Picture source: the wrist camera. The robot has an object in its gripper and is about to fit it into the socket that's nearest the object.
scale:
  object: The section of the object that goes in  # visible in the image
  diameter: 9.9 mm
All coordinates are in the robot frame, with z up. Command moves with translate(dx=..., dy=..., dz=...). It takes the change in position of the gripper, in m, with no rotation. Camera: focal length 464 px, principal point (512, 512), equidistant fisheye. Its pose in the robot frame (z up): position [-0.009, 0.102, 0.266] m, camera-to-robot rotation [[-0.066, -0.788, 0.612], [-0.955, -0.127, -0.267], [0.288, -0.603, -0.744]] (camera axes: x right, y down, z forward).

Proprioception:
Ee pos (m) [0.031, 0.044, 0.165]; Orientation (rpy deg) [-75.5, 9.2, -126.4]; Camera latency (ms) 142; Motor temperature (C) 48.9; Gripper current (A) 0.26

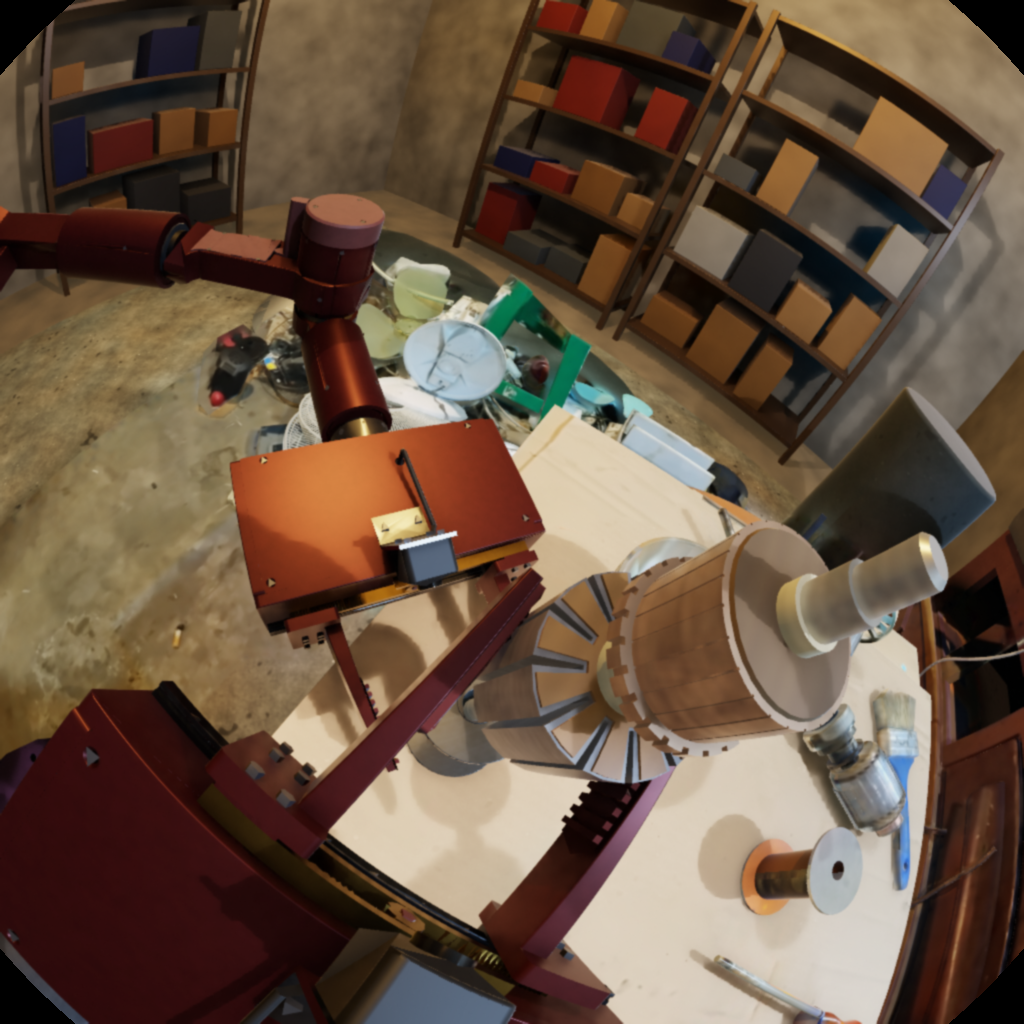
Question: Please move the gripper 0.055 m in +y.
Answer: translate(dx=0.000, dy=0.055, dz=0.000)

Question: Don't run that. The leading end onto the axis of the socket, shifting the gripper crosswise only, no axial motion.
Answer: translate(dx=0.004, dy=-0.003, dz=0.000)

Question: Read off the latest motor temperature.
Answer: 48.9 C
